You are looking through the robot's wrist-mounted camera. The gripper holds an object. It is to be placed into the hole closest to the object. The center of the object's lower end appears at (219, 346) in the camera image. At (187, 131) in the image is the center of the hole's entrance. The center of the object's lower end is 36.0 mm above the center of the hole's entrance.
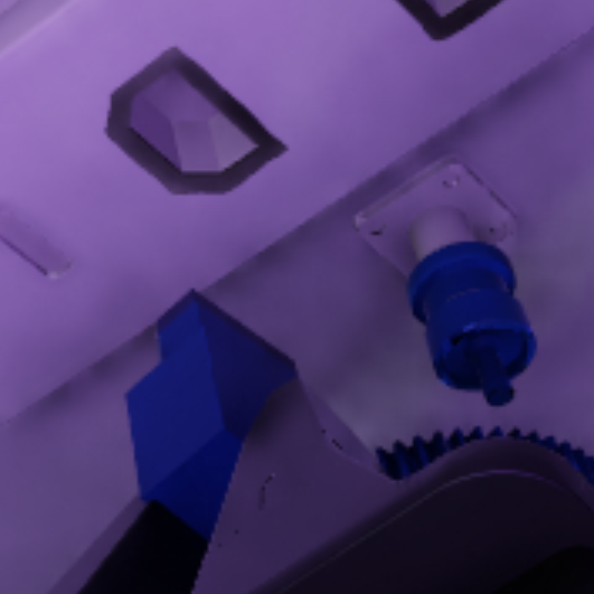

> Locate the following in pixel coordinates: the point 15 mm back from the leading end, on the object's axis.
(238, 436)
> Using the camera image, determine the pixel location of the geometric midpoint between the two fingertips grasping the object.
(255, 443)
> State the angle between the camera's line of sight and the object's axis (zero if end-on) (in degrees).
40°
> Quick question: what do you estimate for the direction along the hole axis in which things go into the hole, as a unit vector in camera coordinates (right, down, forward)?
[-0.11, -0.64, 0.76]
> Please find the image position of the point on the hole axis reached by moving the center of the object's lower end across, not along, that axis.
(234, 333)
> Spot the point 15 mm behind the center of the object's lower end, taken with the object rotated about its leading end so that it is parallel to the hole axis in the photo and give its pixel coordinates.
(242, 446)
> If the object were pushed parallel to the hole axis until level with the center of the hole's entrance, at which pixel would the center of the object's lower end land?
(174, 144)
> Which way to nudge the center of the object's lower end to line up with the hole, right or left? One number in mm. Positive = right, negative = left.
+2.0
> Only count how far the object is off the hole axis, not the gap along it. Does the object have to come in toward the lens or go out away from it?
in
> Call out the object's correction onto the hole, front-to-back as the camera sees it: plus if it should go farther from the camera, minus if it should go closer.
-1.6 mm
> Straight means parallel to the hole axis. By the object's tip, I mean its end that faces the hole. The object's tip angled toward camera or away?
away
